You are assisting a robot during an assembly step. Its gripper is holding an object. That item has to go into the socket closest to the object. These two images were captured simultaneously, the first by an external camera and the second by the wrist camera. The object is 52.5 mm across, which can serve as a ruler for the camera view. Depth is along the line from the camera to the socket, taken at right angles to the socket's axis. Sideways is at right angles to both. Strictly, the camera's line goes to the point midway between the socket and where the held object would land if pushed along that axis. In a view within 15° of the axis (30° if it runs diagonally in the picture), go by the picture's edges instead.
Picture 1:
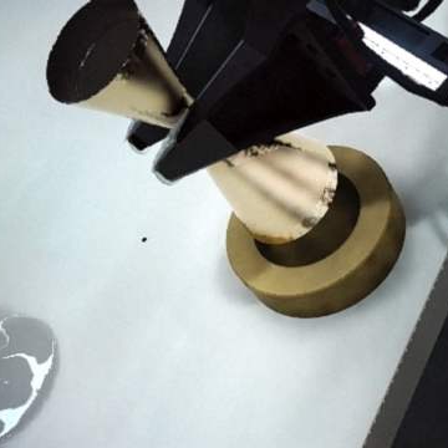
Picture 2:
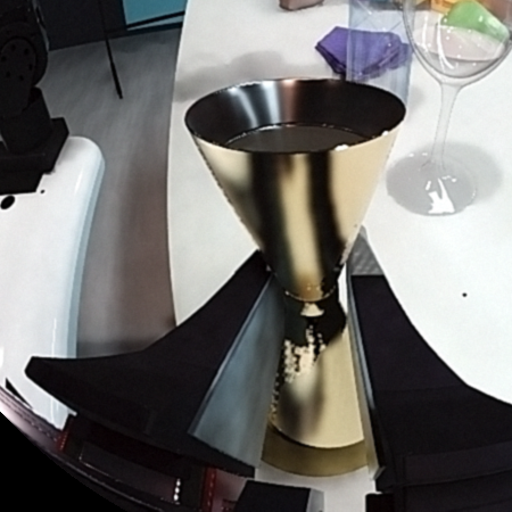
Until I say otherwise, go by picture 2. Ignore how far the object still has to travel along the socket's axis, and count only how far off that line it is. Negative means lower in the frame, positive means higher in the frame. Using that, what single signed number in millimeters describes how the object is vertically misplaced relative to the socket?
-1 mm

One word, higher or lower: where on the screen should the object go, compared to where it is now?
higher

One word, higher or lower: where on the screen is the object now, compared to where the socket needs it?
lower

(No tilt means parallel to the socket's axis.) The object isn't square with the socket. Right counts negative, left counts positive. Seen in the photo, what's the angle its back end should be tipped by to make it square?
-2°

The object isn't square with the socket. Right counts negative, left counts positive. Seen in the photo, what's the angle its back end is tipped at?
2°

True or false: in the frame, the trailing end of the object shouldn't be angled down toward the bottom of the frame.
False

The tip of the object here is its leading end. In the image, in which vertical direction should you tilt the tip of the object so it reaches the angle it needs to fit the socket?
Up

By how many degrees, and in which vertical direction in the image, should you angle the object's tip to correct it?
12° up

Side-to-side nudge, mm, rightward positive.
-6 mm
